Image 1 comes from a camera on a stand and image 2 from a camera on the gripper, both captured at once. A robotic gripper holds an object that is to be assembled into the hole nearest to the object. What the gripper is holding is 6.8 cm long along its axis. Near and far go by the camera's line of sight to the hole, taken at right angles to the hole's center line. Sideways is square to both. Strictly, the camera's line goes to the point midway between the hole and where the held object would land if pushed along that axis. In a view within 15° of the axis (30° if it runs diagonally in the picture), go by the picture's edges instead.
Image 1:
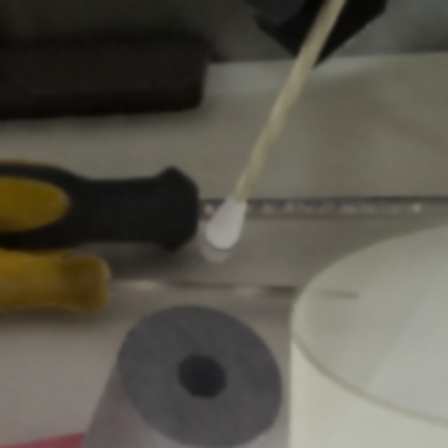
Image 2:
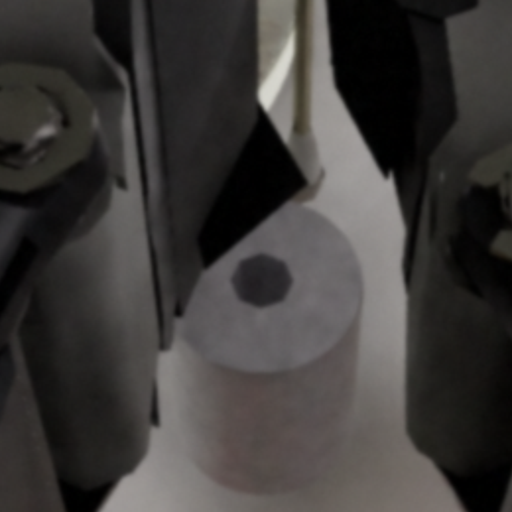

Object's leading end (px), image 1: (211, 255)
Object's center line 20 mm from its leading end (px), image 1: (255, 163)
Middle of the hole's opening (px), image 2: (261, 280)
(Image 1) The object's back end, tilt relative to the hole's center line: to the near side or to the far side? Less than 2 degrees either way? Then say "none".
none
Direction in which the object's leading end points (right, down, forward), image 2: [0.01, 0.72, 0.70]
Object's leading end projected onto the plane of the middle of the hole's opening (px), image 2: (298, 312)
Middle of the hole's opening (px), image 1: (201, 376)
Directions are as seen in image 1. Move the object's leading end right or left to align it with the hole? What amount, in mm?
Right, 6.9 mm
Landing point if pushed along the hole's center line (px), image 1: (162, 359)
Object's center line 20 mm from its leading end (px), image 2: (302, 89)
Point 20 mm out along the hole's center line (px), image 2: (260, 196)
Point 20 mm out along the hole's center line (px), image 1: (239, 304)
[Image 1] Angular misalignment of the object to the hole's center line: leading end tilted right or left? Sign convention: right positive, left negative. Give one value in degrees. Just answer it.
-1
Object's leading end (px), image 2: (300, 195)
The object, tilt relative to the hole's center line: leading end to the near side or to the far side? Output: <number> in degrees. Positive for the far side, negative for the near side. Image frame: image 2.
-1
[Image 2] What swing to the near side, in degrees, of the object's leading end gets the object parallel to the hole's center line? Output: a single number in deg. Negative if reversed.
-1
